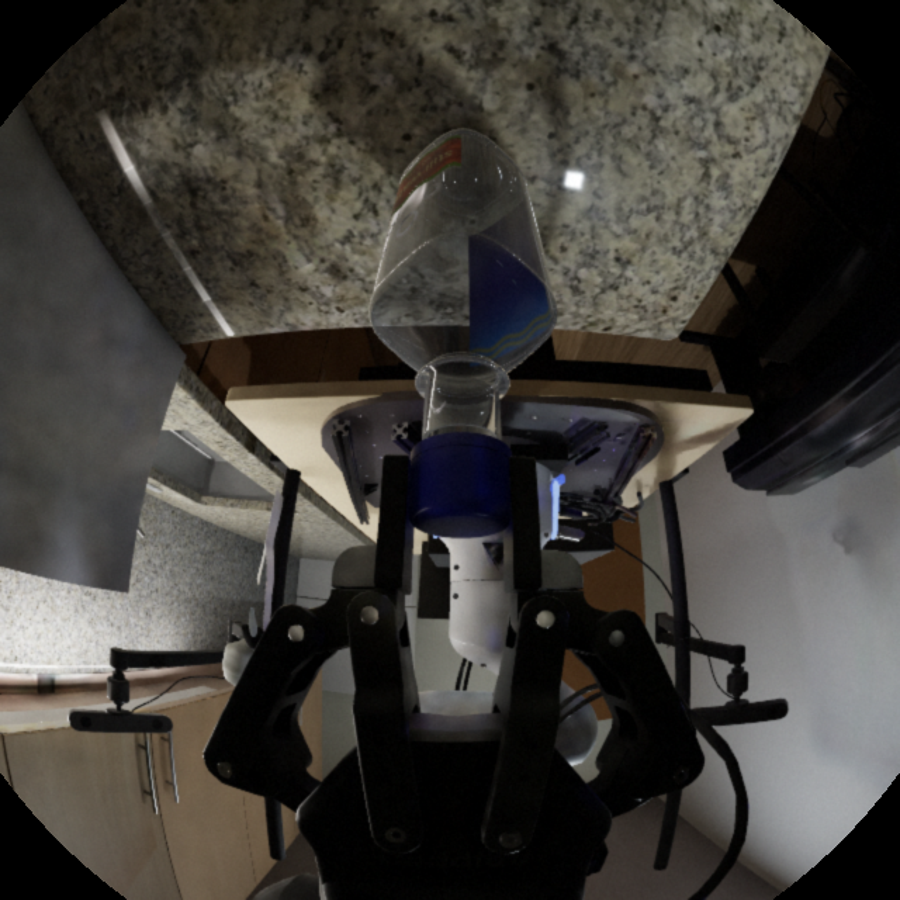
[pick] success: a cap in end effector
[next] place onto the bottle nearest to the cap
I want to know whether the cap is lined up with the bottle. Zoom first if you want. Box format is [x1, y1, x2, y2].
[330, 420, 550, 640]
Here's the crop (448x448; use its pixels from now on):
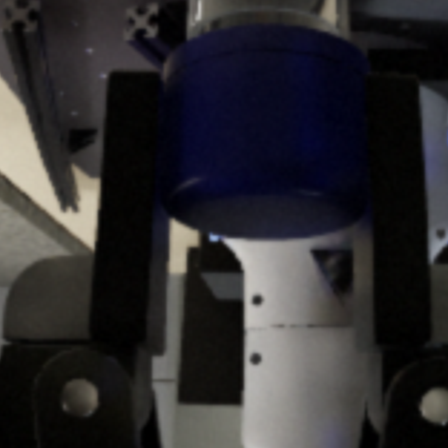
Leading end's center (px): [267, 73]
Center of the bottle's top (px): [267, 41]
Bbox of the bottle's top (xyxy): [187, 3, 349, 72]
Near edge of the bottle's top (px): [268, 3]
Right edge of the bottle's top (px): [349, 42]
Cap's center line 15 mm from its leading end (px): [266, 170]
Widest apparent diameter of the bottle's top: 162 px
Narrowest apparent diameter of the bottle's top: 68 px
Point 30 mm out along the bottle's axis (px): [264, 233]
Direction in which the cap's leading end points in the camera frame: [0.02, -0.89, 0.46]
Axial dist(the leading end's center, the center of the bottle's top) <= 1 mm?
No
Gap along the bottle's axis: 7 mm
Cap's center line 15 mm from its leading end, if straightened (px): [265, 172]
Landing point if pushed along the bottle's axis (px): [268, 32]
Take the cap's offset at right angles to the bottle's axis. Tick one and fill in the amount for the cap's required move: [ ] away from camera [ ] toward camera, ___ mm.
Away from camera, 3 mm
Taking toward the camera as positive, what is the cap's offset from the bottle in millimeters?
3 mm
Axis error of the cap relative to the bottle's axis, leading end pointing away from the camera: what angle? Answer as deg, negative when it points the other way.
+4.2
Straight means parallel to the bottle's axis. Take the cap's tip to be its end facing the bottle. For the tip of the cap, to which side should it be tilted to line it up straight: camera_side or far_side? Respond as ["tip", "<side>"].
["tip", "camera_side"]
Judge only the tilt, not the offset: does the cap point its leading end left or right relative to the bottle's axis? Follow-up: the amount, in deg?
0.5 deg left
